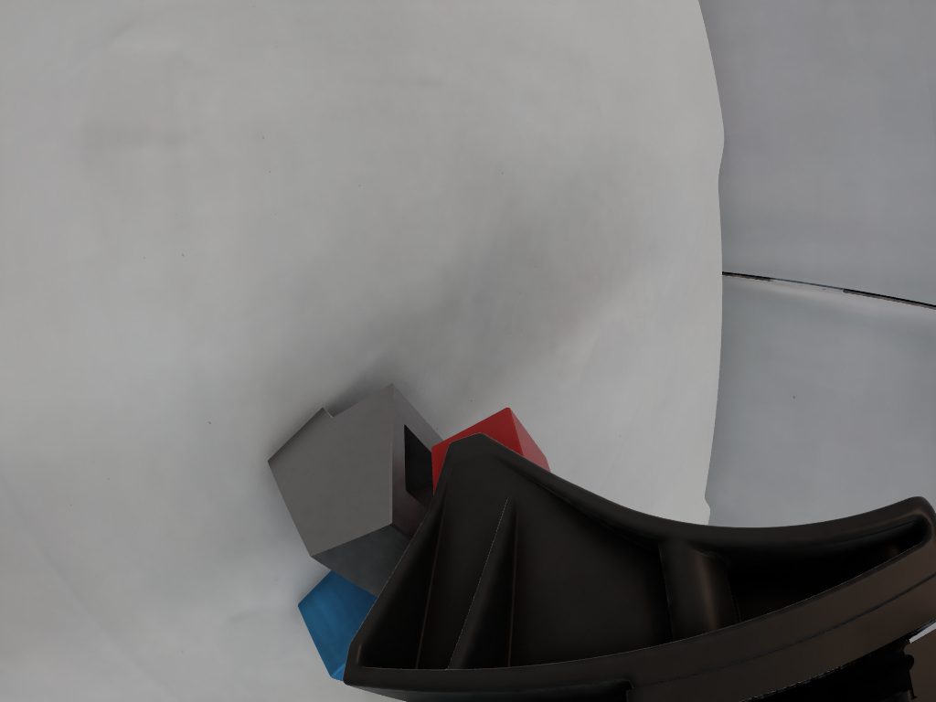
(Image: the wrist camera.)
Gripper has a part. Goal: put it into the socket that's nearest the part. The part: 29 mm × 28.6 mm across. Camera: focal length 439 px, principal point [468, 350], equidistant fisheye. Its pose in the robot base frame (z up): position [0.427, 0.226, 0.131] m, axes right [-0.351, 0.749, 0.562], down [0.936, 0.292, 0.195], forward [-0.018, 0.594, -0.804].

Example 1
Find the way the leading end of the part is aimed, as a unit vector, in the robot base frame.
[0.76, -0.38, -0.53]
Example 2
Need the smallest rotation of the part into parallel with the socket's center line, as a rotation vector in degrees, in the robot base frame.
[-1, 0, -1]
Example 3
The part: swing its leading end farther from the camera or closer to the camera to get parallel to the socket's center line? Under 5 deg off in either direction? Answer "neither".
neither
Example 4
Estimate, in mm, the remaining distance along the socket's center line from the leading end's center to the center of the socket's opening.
4 mm
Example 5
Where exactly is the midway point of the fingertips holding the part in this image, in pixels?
[490, 463]
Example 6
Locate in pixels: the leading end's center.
[456, 501]
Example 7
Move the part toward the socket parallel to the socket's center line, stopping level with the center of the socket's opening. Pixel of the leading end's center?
[445, 506]
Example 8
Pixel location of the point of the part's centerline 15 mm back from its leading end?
[496, 482]
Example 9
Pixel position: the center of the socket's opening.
[430, 480]
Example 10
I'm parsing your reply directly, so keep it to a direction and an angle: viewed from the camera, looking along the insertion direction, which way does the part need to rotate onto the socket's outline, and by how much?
counterclockwise 2°
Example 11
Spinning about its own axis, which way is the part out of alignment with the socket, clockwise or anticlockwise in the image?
It's out clockwise.
